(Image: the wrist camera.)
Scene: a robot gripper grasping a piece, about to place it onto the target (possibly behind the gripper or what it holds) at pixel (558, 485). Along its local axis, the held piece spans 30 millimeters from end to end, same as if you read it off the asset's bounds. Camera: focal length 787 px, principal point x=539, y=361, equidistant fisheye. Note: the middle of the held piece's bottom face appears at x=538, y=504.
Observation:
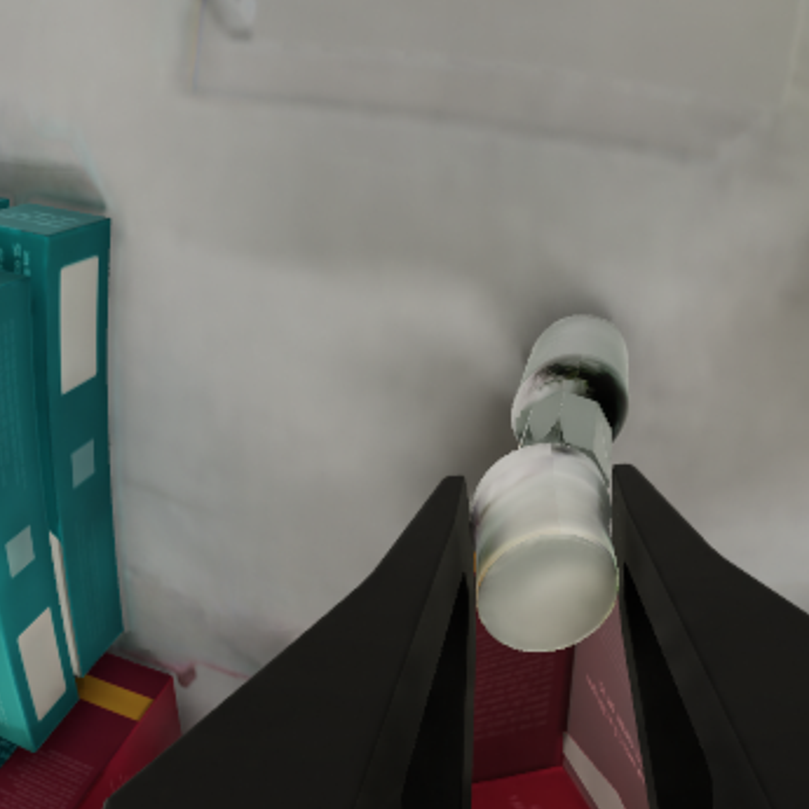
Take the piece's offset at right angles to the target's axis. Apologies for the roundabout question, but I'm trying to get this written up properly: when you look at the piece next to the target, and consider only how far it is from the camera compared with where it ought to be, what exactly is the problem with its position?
It's too close to the camera

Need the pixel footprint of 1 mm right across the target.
5.8

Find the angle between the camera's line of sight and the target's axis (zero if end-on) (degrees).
27 deg

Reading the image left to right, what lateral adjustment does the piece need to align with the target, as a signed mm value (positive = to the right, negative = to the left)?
+2.6 mm

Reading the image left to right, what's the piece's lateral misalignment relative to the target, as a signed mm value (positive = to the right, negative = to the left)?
-2.6 mm

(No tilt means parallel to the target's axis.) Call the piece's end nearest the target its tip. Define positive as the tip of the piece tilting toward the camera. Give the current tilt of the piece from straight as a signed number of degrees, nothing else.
-6

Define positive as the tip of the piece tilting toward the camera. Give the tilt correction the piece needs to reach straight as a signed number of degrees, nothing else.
6

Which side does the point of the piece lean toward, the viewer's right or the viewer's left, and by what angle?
The viewer's left, 7°

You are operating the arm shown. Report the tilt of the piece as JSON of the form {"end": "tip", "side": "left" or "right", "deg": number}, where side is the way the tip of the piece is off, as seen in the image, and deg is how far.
{"end": "tip", "side": "left", "deg": 7}

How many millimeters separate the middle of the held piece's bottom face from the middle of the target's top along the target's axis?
10.0 mm

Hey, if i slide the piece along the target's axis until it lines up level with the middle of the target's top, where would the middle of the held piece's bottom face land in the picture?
x=544, y=476

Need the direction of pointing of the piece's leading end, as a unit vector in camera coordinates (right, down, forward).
[-0.04, -0.22, 0.97]

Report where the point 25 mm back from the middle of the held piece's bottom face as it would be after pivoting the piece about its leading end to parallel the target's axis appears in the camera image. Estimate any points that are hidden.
x=519, y=593
